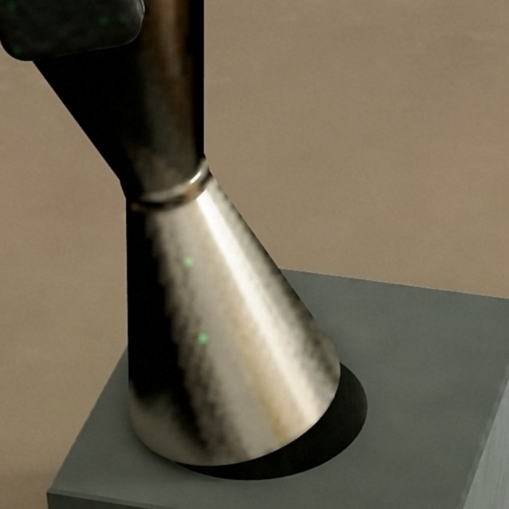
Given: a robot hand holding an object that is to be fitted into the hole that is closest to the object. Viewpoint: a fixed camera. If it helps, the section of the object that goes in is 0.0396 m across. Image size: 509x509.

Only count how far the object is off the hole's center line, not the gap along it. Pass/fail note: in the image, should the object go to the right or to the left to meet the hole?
To the right
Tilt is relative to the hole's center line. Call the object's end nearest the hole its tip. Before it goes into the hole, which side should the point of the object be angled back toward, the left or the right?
It should be angled back toward the left.
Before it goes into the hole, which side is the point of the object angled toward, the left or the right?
It's angled toward the right.
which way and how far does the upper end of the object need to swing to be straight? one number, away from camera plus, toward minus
+4°
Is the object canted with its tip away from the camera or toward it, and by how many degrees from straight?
Tip away from the camera, 4°
